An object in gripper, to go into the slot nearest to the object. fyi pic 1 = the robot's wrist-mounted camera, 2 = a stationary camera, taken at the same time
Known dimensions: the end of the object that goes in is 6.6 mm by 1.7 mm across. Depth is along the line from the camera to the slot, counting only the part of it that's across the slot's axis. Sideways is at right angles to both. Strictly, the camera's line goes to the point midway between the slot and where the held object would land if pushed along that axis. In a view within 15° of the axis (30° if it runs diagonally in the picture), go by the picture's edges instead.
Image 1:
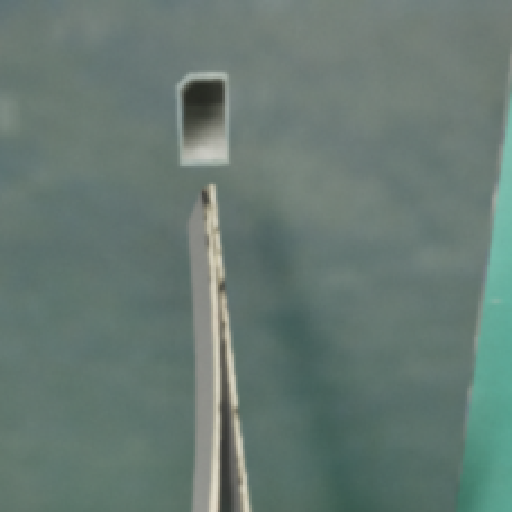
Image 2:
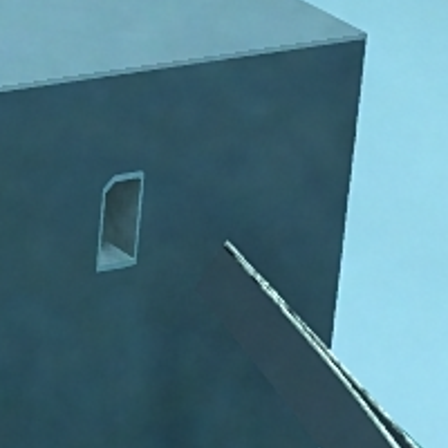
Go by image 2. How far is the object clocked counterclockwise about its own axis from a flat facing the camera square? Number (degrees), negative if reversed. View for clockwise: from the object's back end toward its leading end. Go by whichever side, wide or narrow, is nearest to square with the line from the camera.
32
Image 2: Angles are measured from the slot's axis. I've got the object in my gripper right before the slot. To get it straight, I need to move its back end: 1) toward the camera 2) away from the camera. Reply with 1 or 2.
1
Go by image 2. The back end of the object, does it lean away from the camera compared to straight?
Yes
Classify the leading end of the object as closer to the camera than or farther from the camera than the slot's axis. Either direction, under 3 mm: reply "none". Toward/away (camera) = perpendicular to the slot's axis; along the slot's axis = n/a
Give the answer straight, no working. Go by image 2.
none
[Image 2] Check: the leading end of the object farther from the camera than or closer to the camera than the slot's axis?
closer
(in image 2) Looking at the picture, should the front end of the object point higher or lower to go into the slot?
lower
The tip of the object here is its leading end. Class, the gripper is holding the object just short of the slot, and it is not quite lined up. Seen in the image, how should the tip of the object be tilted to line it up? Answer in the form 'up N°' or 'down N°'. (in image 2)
down 17°
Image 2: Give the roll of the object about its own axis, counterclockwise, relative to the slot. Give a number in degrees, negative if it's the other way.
-15
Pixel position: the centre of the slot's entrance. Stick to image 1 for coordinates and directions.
[203, 120]
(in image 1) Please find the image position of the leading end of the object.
[201, 201]
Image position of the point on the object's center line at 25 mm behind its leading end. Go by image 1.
[209, 445]
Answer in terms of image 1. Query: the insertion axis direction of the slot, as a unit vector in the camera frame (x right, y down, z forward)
[-0.01, -0.71, 0.70]
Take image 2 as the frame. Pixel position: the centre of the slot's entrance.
[120, 221]
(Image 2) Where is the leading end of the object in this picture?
[210, 263]
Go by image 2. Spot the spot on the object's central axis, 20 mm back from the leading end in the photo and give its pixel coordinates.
[314, 396]
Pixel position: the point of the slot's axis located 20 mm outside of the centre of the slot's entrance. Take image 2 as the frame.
[229, 289]
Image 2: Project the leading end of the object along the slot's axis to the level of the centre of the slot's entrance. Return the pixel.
[120, 207]
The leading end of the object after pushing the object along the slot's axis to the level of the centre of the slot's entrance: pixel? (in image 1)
[201, 106]
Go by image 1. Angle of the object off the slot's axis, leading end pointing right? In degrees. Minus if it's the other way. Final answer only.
-2
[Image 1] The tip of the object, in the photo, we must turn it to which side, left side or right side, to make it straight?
right
